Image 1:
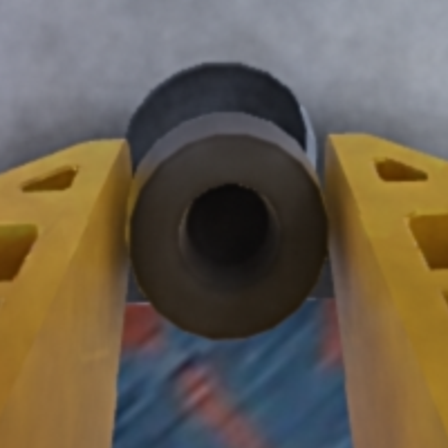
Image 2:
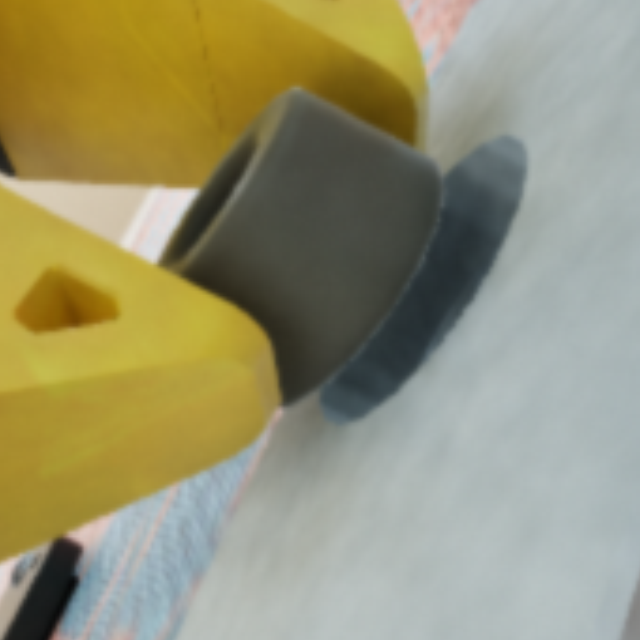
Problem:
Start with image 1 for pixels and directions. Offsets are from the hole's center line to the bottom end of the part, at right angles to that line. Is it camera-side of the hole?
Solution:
No.
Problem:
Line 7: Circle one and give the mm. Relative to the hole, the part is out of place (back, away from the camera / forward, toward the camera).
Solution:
Back, away from the camera, 6 mm
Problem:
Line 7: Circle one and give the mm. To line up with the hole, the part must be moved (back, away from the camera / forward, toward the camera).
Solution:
Forward, toward the camera, 6 mm
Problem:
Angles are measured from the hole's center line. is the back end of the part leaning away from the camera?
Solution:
no
